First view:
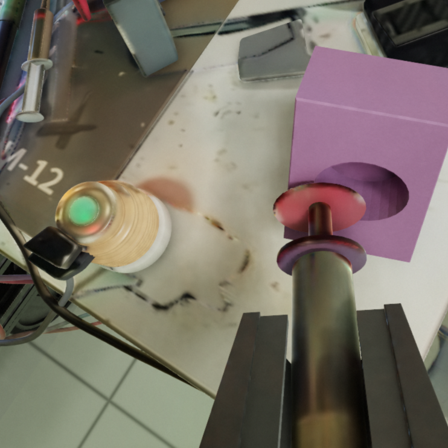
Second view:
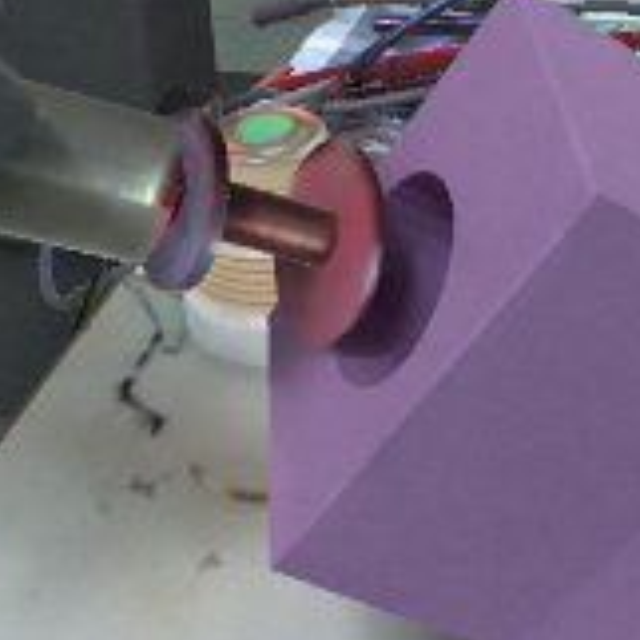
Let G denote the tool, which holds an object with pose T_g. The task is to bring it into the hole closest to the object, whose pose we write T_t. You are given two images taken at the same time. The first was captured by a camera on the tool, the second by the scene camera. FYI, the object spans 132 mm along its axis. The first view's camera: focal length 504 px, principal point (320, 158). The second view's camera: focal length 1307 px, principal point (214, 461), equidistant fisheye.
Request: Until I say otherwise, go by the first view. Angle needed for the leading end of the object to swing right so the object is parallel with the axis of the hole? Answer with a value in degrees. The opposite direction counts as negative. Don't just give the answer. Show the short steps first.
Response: Leading end at (319, 204)
50 mm back along its center line: (324, 329)
If it were straight, that would be at (291, 321)
The difference has a component of 34.1 px right
At about 3.42 px/mm, that's 34.1 / 3.42 = 10.0 mm
Its tail end leans asin(10.0 / 50) = 12° that way, so its leading end points left
=> +12
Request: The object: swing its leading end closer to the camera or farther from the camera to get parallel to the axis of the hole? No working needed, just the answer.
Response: farther
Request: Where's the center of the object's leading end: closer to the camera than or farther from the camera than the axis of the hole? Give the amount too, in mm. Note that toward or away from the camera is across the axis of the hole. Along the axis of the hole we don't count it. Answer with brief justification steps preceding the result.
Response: The first view: leading end at (319, 204), hole at (360, 192)
The second view: leading end at (338, 242), hole at (390, 276)
Let g be the gap along the axis, d the offset away from the first view's camera, and s the offset to the right in the first view
s ≈ -13.8 mm
In the first view it looks 6.7 mm out along the axis: 0.67 g + 0.74 d + 0.04 s = 6.7
In the second view it looks -1.3 mm across the axis (down is positive): 0.85 d + 0.53 s = -1.3
Solving: g = 3.0 mm, d = 7.1 mm
=> farther, 7.1 mm
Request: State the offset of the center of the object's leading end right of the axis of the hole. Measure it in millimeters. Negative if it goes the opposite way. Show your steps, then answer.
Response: Leading end at (319, 204), hole at (360, 192)
Gap along the axis ≈ 2.9 mm
Pushed straight in, it lands at (320, 199)
Its miss has a component of 37.7 px left
Scale that way ≈ 2.73 px/mm
Offset = 37.7 / 2.73 = 13.8 mm
=> -13.8
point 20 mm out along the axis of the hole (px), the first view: (354, 232)
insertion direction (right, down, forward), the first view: [0.16, -0.61, 0.78]
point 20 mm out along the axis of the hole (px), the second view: (254, 213)
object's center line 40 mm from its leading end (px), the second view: (69, 170)
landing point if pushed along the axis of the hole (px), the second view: (355, 250)
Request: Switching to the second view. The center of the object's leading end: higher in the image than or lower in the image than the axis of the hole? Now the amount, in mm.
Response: higher, 1.2 mm
